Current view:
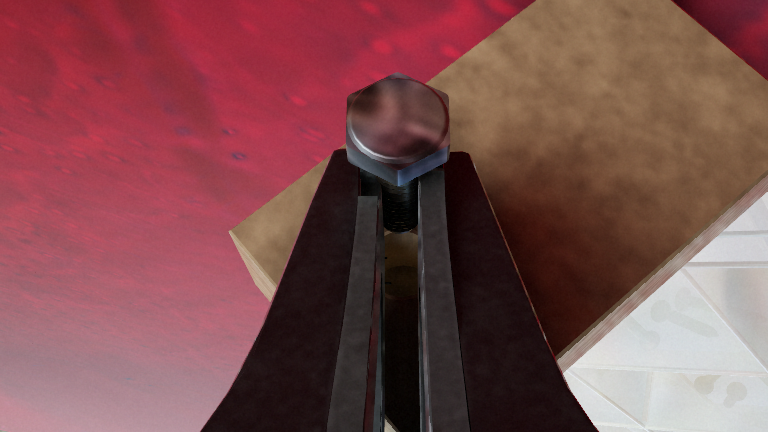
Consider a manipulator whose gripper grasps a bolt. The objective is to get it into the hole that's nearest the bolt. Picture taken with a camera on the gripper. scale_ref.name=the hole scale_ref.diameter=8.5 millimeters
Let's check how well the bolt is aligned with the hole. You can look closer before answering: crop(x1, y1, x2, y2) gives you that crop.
crop(200, 70, 510, 380)
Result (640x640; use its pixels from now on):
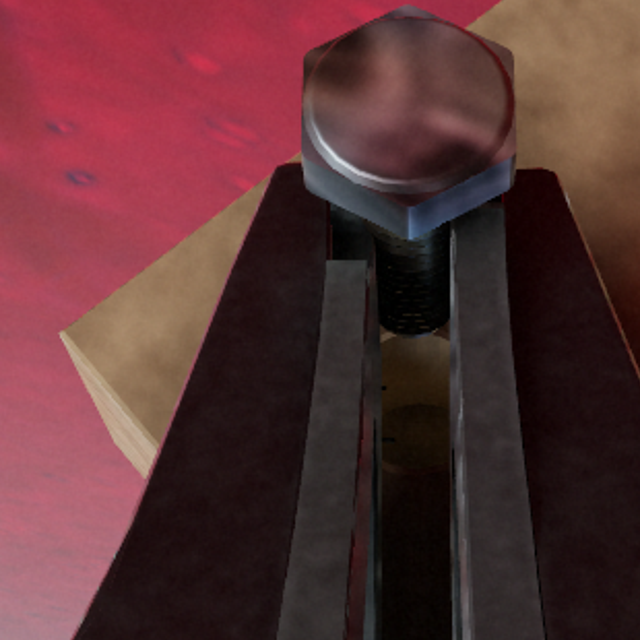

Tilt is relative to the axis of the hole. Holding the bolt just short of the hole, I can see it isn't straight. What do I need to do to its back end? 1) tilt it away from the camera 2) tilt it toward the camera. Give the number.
2

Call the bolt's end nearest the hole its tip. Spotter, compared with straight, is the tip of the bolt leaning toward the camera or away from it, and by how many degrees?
Toward the camera, 4.4°

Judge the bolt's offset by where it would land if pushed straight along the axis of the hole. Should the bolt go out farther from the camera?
No

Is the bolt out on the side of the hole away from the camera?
Yes
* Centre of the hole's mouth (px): (415, 399)
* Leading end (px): (412, 304)
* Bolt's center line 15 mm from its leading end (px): (409, 159)
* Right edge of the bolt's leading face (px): (460, 302)
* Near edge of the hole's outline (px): (419, 469)
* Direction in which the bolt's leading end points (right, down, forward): [0.02, 0.46, 0.89]
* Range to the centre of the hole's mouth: 11.0 cm
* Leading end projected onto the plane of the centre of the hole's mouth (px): (415, 359)
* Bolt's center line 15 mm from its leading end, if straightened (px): (406, 181)
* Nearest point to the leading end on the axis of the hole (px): (413, 346)
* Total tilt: 4.5 degrees
